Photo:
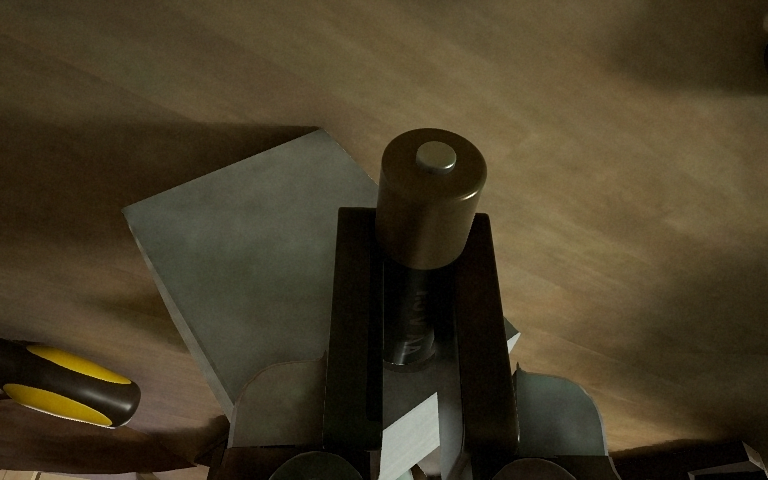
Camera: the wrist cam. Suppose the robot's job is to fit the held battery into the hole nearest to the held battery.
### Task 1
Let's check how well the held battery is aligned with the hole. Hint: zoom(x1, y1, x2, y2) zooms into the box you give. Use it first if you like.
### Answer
zoom(240, 110, 510, 380)
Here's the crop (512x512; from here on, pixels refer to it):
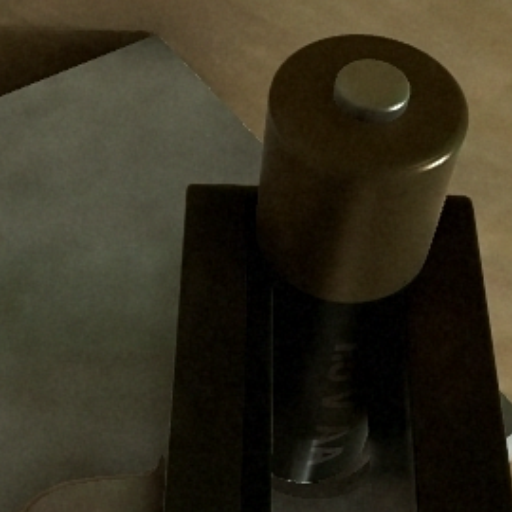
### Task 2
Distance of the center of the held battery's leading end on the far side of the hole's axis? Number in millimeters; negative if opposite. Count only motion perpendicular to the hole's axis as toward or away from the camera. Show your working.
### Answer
Leading end at (300, 426), hole at (310, 416)
Gap along the axis ≈ 0.7 mm
Pushed straight in, it lands at (299, 429)
Its miss has a component of 15.0 px to the near side
Scale that way ≈ 8.12 px/mm
Offset = 15.0 / 8.12 = 1.8 mm
=> -1.8
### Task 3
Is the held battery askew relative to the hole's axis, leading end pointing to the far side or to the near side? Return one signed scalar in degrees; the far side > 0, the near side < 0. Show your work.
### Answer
Leading end at (300, 426)
50 mm back along its center line: (373, 86)
If it were straight, that would be at (372, 80)
The difference has a component of 5.9 px to the near side
At about 9.77 px/mm, that's 5.9 / 9.77 = 0.6 mm
Its back end leans asin(0.6 / 50) = 1° that way, so its leading end points to the far side
=> 1
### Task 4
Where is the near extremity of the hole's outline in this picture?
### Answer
(296, 481)
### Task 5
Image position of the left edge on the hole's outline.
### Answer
(240, 400)
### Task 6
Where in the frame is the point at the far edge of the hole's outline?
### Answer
(323, 356)
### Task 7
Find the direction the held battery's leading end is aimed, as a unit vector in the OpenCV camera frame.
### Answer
[-0.08, 0.61, 0.79]
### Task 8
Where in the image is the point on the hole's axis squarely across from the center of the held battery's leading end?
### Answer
(311, 413)
